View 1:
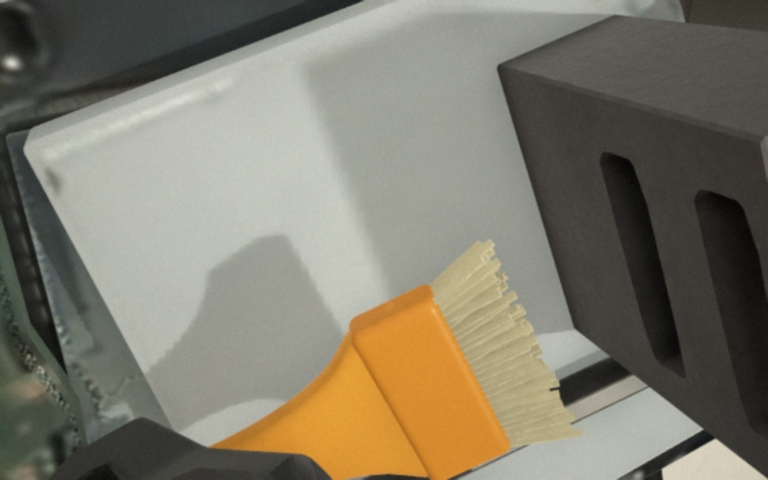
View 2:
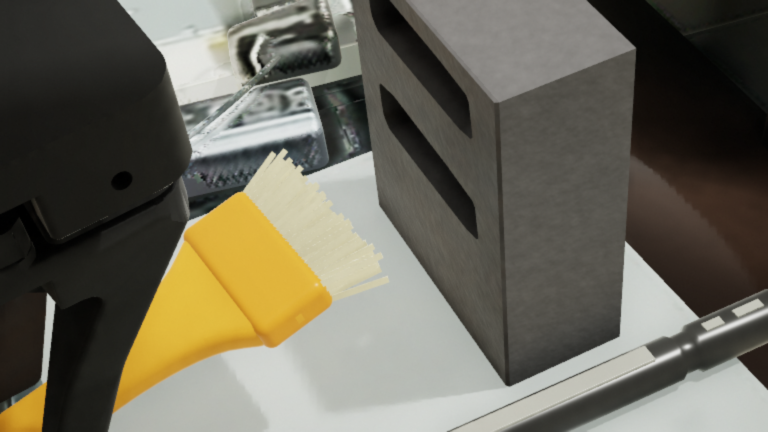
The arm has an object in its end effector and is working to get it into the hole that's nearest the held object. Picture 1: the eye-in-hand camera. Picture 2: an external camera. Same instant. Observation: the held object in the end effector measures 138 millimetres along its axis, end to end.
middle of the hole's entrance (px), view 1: (644, 268)
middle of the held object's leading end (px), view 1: (538, 336)
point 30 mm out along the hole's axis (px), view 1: (478, 348)
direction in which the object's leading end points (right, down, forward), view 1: [0.90, -0.43, -0.10]
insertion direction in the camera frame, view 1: [0.90, -0.41, 0.16]
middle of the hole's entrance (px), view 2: (426, 158)
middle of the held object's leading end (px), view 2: (337, 207)
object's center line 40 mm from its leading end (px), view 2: (159, 337)
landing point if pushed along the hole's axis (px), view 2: (433, 168)
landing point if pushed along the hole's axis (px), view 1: (648, 283)
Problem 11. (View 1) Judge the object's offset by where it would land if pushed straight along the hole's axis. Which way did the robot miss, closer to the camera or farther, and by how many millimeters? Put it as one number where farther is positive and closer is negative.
+1.6 mm
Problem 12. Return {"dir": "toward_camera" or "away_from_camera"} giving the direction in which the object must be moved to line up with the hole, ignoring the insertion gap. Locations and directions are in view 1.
{"dir": "toward_camera"}
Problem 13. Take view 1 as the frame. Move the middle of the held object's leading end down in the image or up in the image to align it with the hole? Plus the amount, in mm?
up, 2.4 mm
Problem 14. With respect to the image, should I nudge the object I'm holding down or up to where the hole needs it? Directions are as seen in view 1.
up
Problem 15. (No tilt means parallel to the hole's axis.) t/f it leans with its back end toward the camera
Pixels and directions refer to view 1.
false
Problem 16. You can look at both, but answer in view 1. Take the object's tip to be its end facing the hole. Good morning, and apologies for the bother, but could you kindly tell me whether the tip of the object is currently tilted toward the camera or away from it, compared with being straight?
Toward
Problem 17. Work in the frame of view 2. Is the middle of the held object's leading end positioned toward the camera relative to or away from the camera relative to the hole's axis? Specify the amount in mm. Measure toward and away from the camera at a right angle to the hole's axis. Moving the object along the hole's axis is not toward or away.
toward, 1.9 mm
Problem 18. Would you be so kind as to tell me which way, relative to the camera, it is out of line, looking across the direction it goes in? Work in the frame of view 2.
Toward the camera
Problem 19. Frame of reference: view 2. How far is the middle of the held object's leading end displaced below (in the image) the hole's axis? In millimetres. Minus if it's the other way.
2.1
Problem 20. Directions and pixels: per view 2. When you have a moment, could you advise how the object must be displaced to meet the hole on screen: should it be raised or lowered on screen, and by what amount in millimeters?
Raised, 2.1 mm
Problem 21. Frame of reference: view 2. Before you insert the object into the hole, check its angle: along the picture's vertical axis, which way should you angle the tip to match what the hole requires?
Down
